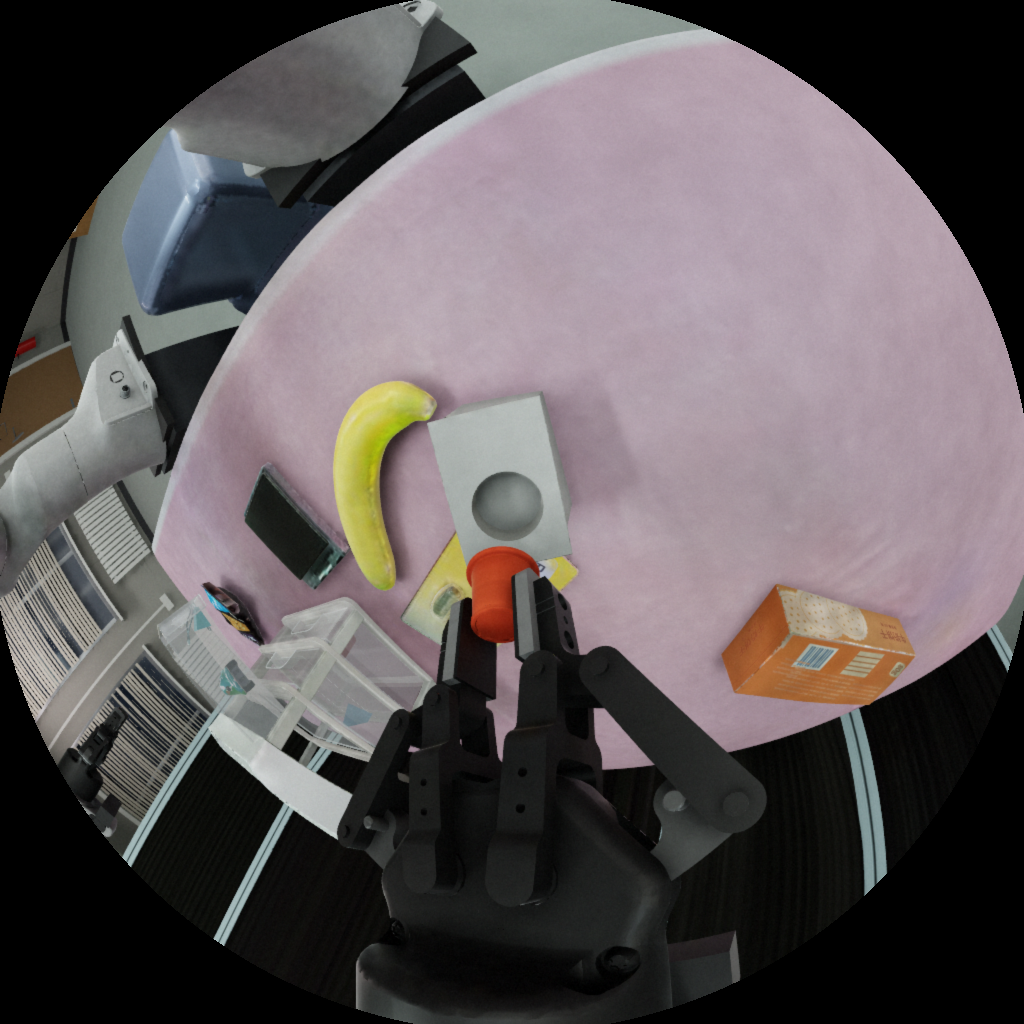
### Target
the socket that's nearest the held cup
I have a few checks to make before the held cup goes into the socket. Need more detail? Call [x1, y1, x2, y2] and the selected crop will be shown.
[350, 420, 600, 670]
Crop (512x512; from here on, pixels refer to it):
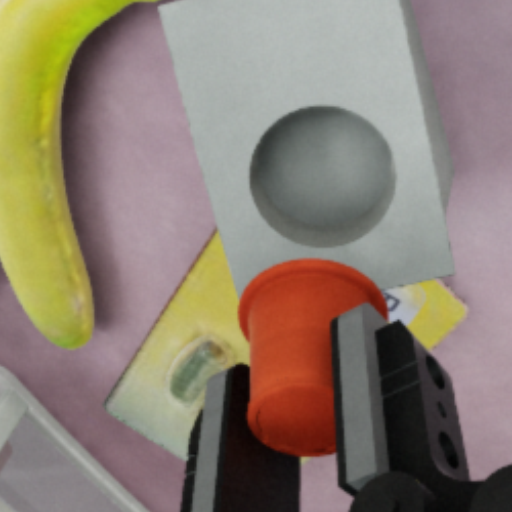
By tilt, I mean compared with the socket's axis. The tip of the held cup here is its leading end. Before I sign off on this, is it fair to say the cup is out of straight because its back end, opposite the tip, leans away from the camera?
Yes
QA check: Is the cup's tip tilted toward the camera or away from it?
The tip is tilted 18° toward the camera.
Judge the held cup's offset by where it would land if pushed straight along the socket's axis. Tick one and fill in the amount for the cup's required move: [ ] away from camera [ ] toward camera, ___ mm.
Toward camera, 21.8 mm
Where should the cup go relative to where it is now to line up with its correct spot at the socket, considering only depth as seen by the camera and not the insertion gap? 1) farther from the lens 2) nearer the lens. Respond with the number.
2
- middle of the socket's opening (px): [322, 178]
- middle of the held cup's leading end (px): [313, 314]
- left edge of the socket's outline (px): [249, 172]
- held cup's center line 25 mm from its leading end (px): [307, 408]
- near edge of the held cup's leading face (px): [317, 256]
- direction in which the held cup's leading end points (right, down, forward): [0.02, -0.56, 0.83]
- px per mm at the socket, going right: 4.3
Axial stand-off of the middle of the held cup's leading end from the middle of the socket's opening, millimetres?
Hard to tell from nearly end-on: about 21 to 39 mm. A look from the side would help.
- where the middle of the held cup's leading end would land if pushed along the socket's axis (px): [316, 265]
